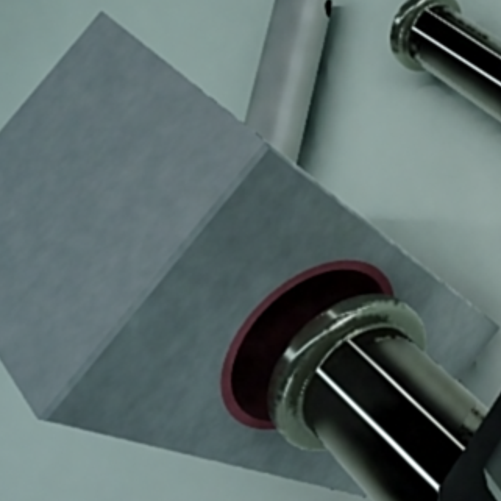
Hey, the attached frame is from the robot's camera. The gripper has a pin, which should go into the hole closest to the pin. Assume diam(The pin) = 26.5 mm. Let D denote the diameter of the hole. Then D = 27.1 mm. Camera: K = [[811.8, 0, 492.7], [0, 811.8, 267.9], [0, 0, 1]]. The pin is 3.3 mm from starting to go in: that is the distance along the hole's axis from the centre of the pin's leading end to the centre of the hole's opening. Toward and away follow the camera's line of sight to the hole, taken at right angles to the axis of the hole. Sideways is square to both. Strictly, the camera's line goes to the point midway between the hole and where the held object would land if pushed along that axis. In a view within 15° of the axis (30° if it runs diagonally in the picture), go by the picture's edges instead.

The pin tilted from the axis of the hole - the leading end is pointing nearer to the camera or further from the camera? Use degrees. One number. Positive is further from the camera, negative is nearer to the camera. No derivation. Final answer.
3
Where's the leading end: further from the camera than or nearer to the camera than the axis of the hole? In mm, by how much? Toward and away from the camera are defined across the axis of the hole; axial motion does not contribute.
Further, 4.1 mm
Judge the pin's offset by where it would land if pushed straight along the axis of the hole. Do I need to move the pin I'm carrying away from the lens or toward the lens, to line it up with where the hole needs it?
I need to move it toward the lens.
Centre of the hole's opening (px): (314, 347)
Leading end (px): (343, 365)
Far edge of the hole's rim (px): (350, 383)
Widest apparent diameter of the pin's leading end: 179 px
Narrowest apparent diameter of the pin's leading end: 109 px
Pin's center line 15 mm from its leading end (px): (401, 424)
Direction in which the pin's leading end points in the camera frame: [-0.66, -0.49, 0.58]
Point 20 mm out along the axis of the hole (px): (396, 428)
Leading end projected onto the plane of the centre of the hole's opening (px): (331, 353)
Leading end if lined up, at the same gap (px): (326, 359)
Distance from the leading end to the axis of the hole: 4.2 mm
